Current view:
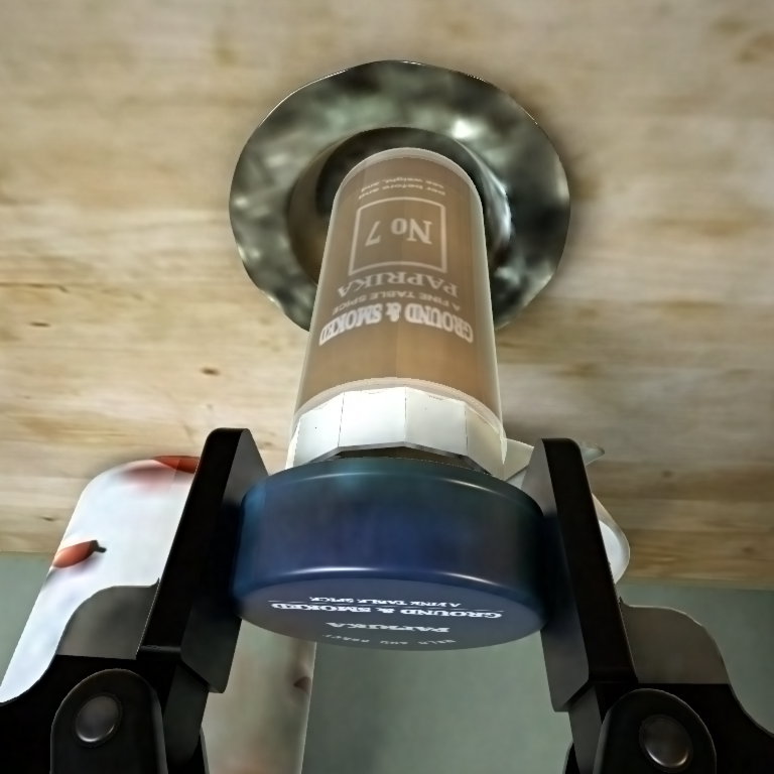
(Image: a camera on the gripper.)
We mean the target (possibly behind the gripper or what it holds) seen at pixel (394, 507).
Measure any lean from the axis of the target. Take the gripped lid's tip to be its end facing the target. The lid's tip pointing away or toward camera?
toward
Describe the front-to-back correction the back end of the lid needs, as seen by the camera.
Leaning toward the camera
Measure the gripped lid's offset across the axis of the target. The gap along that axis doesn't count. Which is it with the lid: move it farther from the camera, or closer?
Move it farther from the camera, 13 mm.
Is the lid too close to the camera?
Yes.
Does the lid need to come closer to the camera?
No.
